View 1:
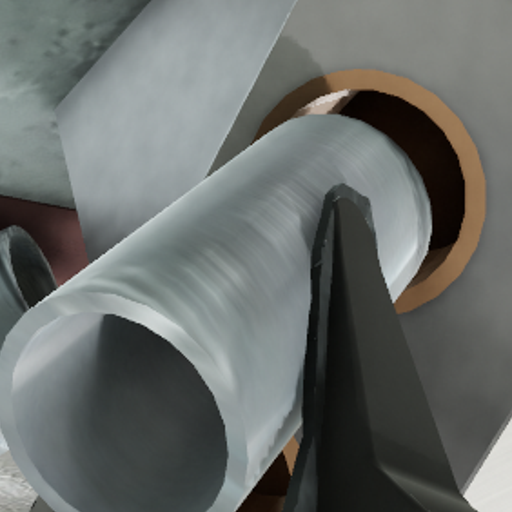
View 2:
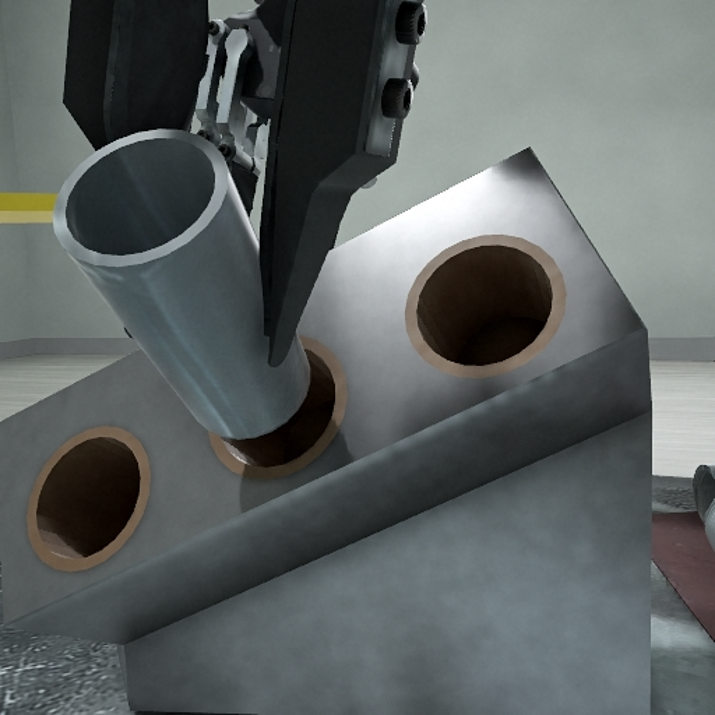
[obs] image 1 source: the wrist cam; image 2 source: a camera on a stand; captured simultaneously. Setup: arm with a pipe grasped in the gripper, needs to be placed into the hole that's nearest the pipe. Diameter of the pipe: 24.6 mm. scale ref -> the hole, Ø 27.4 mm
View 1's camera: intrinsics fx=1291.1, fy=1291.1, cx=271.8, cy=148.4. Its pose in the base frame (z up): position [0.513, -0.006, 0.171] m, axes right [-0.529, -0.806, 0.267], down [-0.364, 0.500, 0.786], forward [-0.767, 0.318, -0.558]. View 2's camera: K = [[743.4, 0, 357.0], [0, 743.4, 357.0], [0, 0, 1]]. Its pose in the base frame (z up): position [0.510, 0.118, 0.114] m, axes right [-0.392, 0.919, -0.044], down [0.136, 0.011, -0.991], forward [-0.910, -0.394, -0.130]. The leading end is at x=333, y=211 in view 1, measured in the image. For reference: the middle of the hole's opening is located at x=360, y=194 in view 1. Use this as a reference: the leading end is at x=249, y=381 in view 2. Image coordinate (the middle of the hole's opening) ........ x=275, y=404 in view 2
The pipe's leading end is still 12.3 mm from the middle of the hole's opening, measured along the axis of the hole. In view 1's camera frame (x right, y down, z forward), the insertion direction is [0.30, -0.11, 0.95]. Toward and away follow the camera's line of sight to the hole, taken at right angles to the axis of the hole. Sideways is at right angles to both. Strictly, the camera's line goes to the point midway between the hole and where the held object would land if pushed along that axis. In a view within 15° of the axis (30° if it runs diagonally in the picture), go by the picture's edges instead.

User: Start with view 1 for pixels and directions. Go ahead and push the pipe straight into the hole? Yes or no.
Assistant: No. Swing the pipe's tail end 6° up in the image and 11° toward the camera, pivoting on its leading end. Then slide it straight in.
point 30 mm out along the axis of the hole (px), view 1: x=294, y=235
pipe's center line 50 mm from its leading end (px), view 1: x=134, y=408
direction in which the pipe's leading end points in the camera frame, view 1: [0.39, -0.30, 0.87]
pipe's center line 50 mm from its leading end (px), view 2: x=149, y=209
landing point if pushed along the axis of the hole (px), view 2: x=276, y=404
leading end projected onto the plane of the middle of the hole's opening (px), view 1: x=358, y=196
